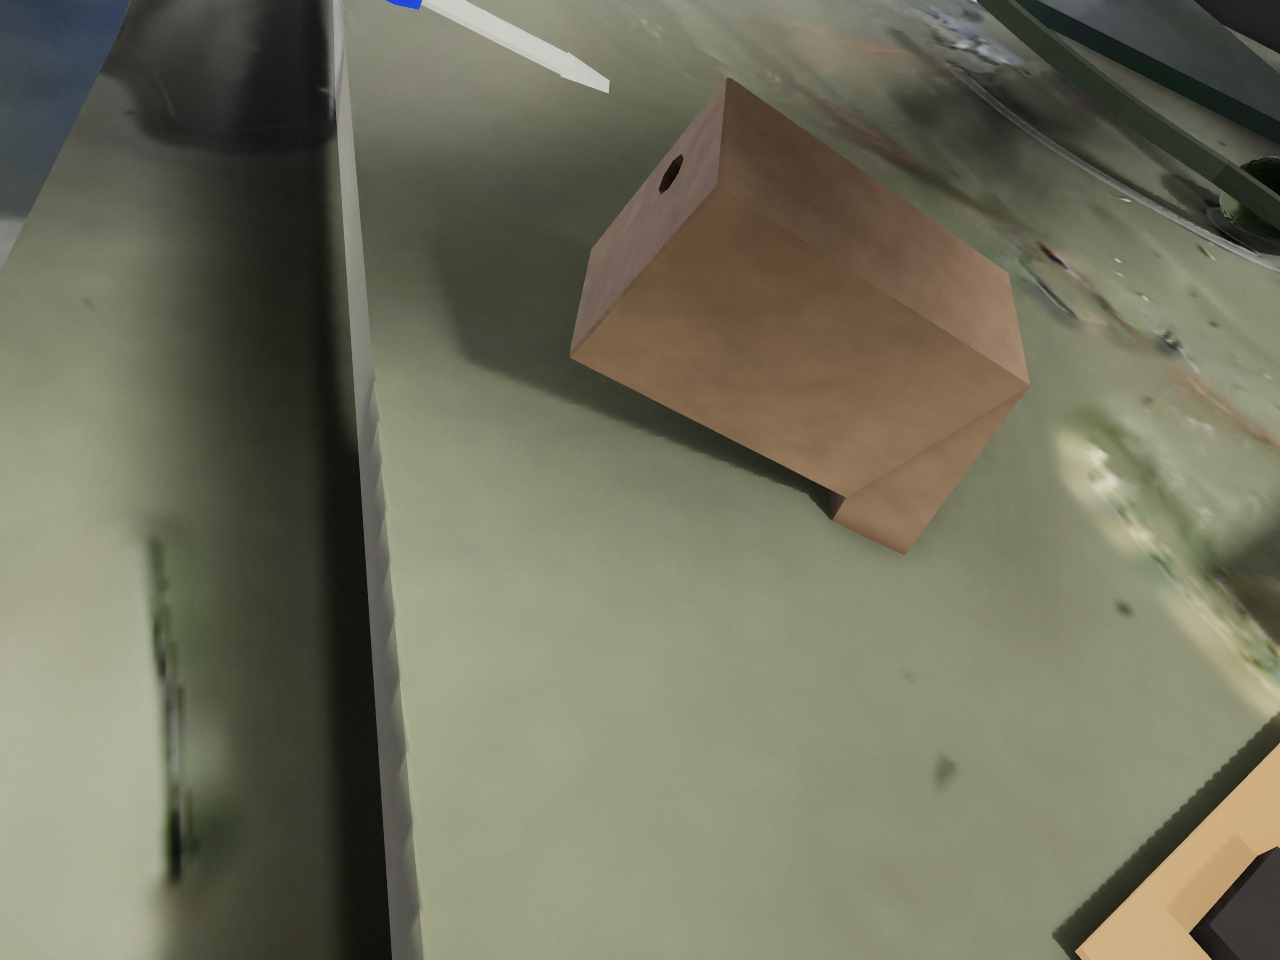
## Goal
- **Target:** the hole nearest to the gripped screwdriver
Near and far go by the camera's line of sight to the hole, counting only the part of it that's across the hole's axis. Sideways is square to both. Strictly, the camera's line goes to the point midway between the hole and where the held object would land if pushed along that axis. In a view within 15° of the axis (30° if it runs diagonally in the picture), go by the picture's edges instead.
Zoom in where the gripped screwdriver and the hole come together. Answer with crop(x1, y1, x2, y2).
crop(510, 0, 870, 360)
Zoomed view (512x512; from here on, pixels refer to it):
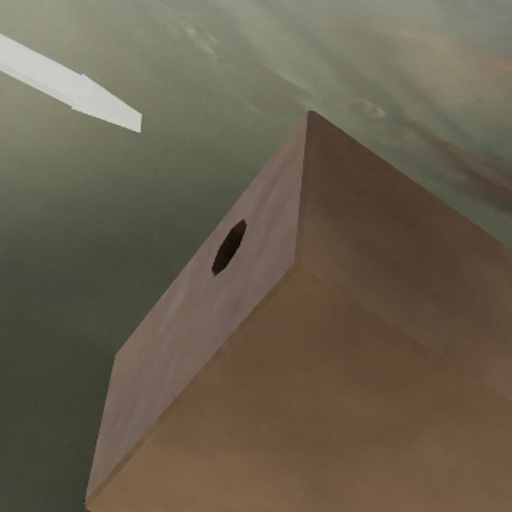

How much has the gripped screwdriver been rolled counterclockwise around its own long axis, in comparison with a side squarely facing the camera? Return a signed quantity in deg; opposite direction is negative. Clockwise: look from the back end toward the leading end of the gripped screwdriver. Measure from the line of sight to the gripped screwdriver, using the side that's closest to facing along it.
-31

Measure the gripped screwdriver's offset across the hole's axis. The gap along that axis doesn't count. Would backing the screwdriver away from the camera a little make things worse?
No

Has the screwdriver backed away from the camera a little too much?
No

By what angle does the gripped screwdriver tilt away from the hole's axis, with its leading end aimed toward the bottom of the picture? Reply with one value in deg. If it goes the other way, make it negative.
-6

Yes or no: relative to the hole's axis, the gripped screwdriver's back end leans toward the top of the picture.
No
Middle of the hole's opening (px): (228, 247)
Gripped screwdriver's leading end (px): (141, 123)
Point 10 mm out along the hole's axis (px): (150, 198)
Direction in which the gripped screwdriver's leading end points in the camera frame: [0.88, 0.28, 0.40]
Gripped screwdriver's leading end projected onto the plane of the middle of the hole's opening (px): (265, 205)
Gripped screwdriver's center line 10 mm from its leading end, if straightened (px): (53, 66)
